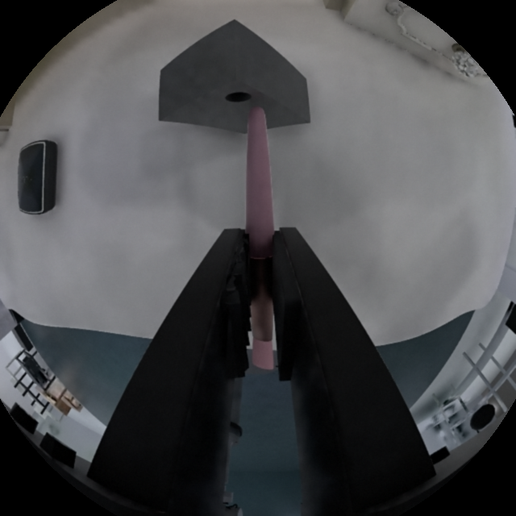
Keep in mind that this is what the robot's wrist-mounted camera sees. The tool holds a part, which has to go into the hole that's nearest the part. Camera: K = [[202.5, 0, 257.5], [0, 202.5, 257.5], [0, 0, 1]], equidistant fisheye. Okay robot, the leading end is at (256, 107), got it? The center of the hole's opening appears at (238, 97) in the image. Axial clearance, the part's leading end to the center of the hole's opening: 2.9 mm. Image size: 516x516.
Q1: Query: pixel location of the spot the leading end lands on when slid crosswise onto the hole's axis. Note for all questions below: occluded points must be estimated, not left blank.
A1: (238, 104)
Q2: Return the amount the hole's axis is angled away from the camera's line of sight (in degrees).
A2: 66
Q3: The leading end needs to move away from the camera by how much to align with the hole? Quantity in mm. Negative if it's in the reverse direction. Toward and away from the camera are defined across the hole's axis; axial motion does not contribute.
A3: -4
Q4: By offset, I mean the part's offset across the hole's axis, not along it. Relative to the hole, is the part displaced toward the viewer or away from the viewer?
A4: Away from the viewer
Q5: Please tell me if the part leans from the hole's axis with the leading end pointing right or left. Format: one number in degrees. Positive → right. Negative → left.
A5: 1
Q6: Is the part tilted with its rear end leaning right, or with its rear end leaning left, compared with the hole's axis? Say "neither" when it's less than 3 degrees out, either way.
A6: neither
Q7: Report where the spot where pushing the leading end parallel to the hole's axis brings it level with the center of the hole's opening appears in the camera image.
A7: (256, 100)
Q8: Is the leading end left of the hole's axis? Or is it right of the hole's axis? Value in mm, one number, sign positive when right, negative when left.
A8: 6
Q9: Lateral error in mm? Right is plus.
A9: 6 mm
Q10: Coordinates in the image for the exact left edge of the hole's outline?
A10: (225, 98)
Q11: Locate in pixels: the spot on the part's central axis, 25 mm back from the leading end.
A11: (258, 174)
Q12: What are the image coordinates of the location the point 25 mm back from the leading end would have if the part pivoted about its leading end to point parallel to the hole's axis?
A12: (260, 174)
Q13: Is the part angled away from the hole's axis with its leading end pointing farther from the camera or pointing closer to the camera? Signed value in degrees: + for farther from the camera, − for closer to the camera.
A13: 1
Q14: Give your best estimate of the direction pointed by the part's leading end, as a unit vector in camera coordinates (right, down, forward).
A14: [-0.03, -0.93, -0.35]
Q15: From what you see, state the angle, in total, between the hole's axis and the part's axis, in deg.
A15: 1
